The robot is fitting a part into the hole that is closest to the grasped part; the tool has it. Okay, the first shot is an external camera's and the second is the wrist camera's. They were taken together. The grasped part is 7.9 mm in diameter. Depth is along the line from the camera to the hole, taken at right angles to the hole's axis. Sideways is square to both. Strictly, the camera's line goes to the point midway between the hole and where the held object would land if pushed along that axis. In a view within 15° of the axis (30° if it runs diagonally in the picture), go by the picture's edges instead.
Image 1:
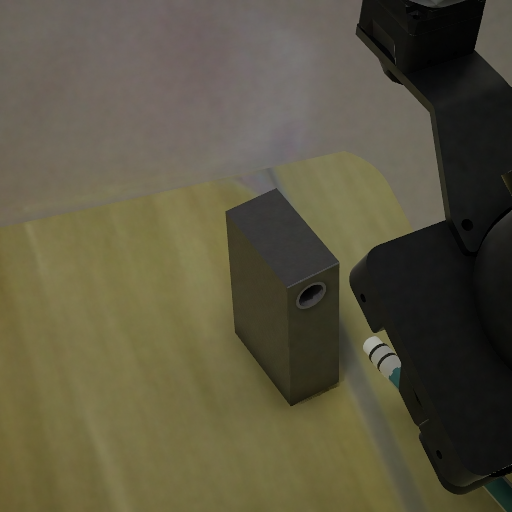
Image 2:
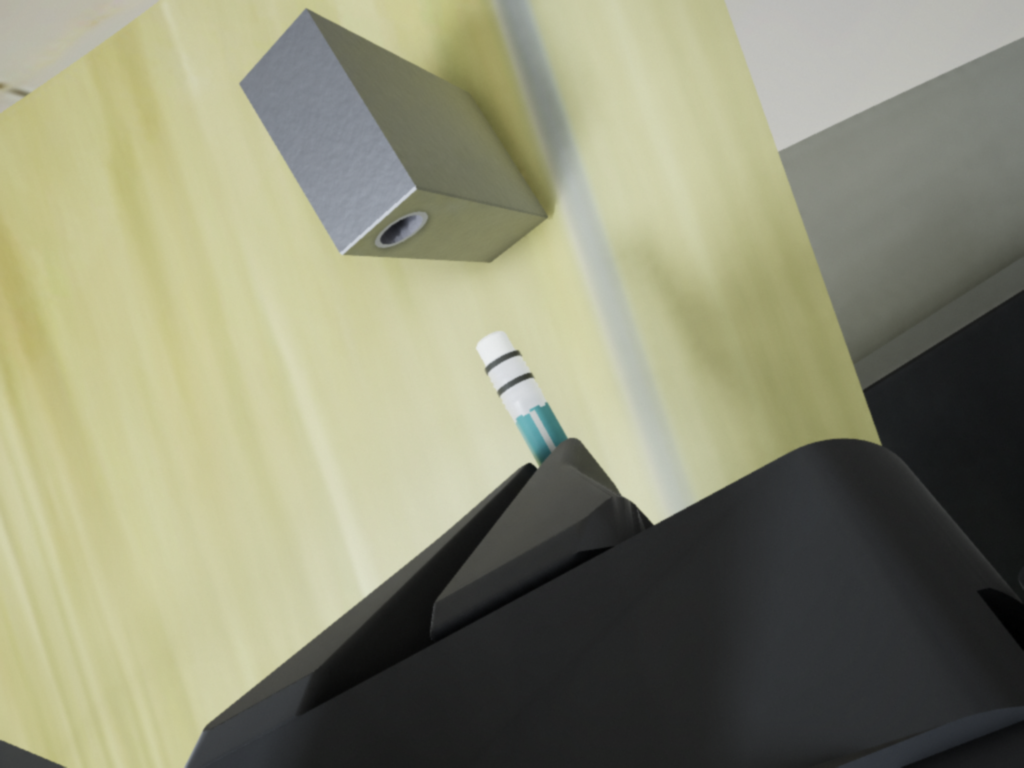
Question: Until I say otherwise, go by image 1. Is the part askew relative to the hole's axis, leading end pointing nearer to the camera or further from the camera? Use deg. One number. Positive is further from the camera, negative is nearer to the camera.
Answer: +5
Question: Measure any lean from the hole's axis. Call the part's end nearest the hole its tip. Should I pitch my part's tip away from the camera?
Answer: No.
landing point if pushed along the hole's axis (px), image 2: (413, 214)
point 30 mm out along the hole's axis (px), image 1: (357, 352)
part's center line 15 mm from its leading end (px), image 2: (525, 403)
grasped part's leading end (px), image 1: (369, 342)
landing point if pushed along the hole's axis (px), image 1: (323, 286)
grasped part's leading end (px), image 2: (489, 338)
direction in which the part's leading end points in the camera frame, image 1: [-0.50, -0.58, 0.64]
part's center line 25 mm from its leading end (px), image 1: (411, 389)
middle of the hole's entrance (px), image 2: (401, 230)
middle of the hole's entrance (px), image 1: (311, 295)
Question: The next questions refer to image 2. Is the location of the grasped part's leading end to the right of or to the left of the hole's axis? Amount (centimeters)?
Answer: 0.38 cm right
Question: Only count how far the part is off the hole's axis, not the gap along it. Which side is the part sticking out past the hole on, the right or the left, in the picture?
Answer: right
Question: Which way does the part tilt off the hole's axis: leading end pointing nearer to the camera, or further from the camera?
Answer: further
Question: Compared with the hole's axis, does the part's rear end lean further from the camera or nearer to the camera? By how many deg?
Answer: 4° nearer
